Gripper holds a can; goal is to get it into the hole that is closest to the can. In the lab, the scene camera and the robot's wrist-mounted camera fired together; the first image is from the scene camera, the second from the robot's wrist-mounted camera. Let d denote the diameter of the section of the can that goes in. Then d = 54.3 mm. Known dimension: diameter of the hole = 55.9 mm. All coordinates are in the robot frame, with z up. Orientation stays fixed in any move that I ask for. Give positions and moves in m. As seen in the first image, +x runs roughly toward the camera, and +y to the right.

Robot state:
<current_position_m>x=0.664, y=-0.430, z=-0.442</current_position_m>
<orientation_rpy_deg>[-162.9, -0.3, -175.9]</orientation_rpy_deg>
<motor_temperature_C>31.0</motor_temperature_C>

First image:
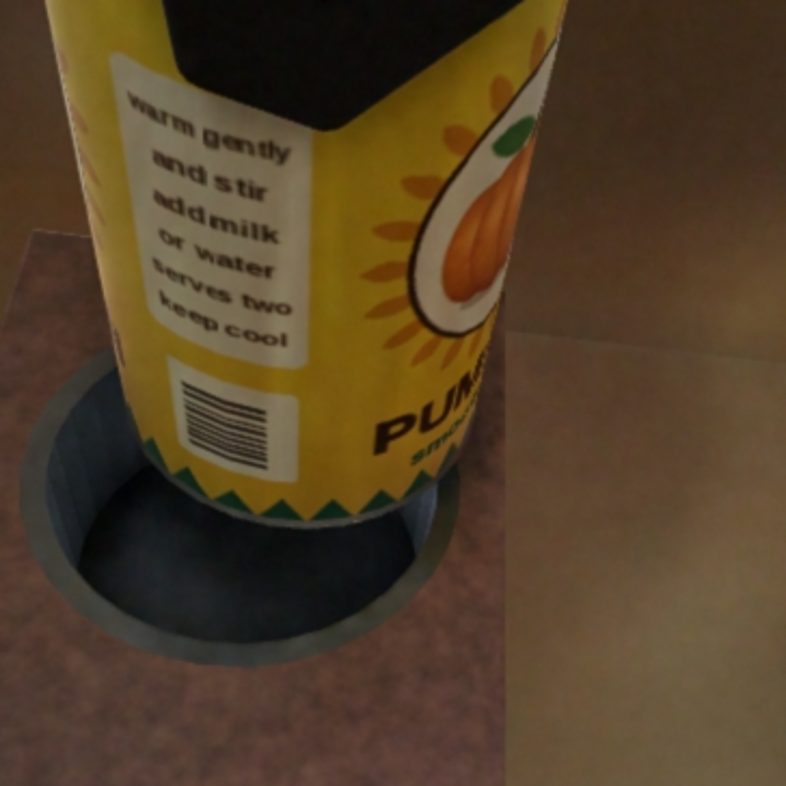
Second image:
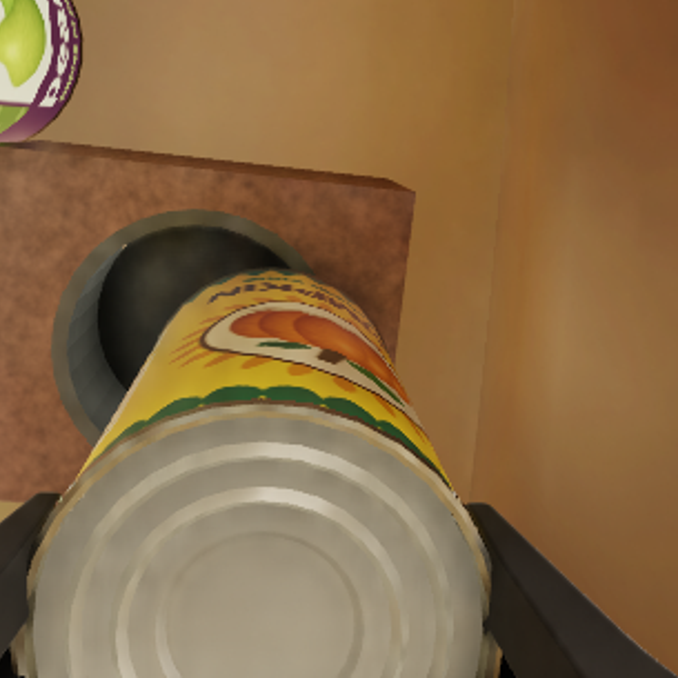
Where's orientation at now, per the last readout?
[-162.9, -0.3, -175.9]

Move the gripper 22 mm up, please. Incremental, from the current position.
x=0.000, y=0.000, z=0.022
